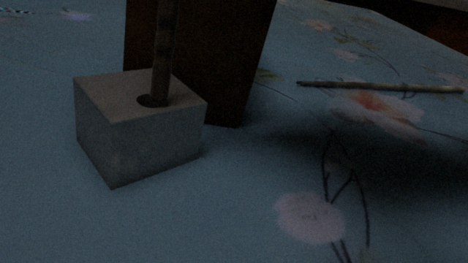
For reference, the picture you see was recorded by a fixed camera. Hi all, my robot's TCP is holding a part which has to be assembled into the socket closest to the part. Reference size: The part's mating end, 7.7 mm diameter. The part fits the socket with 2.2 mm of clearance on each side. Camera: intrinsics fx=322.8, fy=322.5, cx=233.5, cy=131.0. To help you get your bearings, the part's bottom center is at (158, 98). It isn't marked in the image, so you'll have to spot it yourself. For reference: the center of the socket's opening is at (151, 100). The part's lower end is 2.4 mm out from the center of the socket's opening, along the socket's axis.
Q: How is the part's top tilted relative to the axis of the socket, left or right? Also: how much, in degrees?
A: 0°
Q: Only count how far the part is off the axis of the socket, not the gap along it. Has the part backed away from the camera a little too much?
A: No
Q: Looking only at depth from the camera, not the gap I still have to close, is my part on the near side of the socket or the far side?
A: It's on the near side.
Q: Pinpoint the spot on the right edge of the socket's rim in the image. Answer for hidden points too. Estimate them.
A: (165, 102)
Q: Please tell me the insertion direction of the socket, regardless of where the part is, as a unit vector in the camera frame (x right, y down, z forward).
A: [-0.21, 0.81, 0.54]
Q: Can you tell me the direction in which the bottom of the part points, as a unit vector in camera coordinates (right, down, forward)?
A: [-0.22, 0.81, 0.54]
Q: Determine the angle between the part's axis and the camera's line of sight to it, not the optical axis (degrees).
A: 60°
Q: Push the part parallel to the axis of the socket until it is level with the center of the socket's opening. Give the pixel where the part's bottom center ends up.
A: (158, 103)
